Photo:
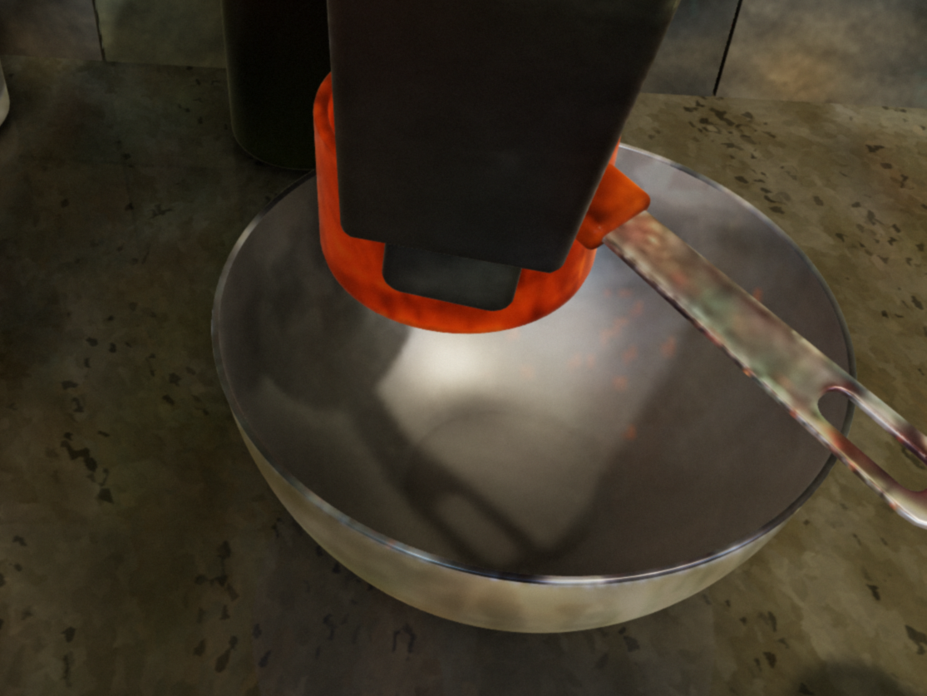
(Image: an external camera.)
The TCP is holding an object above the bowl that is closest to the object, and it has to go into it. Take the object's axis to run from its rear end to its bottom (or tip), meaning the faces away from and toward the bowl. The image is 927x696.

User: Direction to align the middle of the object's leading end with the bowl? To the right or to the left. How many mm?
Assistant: 15.4 mm right

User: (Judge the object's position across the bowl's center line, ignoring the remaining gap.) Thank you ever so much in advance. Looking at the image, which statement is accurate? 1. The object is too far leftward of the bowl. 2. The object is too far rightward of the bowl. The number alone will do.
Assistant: 1

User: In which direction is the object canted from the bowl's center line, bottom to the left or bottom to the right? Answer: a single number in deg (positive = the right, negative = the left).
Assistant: 1

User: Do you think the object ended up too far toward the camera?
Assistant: No

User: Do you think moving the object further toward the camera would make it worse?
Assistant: No
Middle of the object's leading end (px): [456, 247]
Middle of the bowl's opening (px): [530, 305]
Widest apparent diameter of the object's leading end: 262 px
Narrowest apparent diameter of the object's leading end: 168 px
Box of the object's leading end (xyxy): [325, 170, 586, 339]
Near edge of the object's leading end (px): [441, 338]
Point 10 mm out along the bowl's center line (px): [536, 266]
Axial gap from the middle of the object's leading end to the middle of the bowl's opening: 8.6 mm
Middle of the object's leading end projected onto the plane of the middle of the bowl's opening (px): [453, 280]
